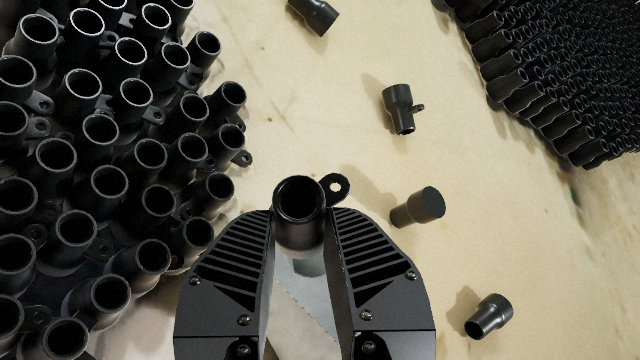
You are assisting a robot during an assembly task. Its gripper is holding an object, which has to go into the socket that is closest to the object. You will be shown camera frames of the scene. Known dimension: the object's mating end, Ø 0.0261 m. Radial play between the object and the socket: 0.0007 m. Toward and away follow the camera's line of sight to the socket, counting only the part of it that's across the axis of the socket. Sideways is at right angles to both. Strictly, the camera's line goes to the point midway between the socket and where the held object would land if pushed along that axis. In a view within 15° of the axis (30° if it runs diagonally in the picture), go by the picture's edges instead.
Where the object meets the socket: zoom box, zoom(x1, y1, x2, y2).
zoom(240, 180, 380, 320)
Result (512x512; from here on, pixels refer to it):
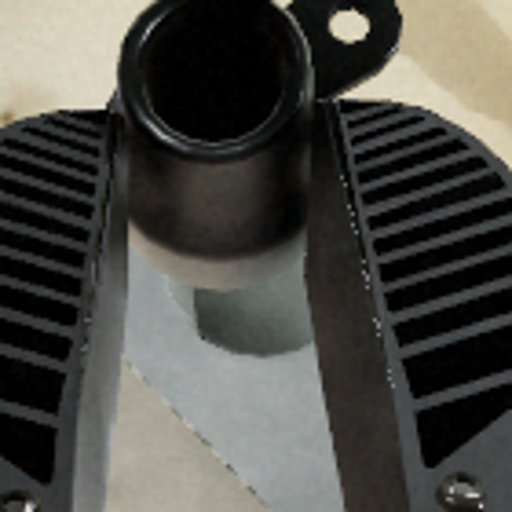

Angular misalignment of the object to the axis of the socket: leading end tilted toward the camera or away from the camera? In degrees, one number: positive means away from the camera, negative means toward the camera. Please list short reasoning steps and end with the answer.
Leading end at [223, 176]
30 mm back along its center line: [216, 102]
If it were straight, that would be at [169, 88]
The difference has a component of 35.2 px toward the camera
At about 9.24 px/mm, that's 35.2 / 9.24 = 3.8 mm
Its rear end leans asin(3.8 / 30) = 7° that way, so its leading end points away from the camera
Answer: 7

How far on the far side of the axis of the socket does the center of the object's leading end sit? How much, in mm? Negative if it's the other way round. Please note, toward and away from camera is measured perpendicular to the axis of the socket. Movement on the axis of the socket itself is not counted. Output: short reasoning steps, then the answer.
Leading end at [223, 176], socket at [264, 252]
Gap along the axis ≈ 34.2 mm
Pushed straight in, it lands at [269, 253]
Its miss has a component of 3.8 px toward the camera
Scale that way ≈ 7.3 px/mm
Offset = 3.8 / 7.3 = 0.5 mm
Answer: -0.5
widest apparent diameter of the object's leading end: 230 px
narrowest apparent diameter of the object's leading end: 221 px
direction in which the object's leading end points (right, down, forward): [-0.01, 0.34, 0.94]
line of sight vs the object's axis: 14°
